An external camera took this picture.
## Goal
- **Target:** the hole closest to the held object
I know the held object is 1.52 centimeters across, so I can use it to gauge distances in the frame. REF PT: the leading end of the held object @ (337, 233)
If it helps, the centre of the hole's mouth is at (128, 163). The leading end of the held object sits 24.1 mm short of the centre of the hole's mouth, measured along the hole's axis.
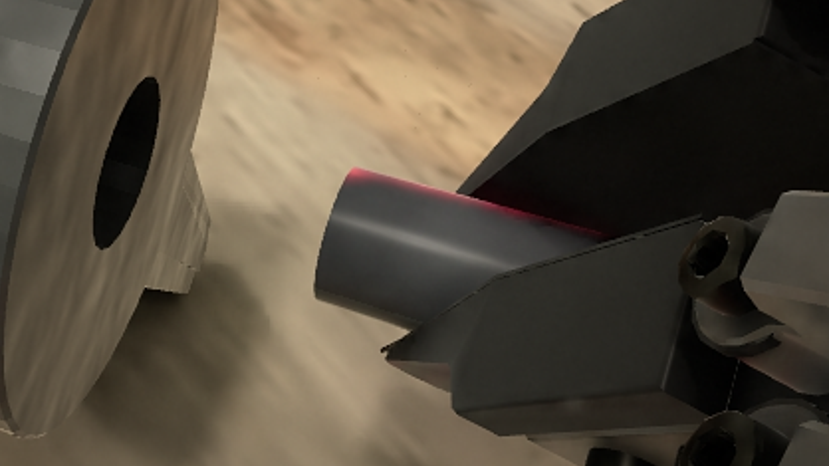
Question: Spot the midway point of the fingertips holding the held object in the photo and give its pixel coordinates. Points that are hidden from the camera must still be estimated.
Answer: (414, 300)

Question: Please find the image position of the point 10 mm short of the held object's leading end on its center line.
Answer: (429, 261)

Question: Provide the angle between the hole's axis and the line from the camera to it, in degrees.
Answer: 76 deg

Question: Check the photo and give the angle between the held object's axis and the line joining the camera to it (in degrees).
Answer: 80 deg

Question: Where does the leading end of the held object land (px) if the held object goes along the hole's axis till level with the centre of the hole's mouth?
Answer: (133, 172)

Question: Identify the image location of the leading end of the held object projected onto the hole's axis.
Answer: (337, 225)

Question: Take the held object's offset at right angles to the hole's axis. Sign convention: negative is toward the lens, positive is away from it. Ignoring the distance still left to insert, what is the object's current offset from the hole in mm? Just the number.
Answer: 3.6

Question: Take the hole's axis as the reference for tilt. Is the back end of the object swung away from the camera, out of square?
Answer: No

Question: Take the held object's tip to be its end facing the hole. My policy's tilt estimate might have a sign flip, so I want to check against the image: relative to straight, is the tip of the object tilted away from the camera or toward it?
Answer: The tip is tilted away from the camera.

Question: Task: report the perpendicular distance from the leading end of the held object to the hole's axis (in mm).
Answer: 3.7 mm
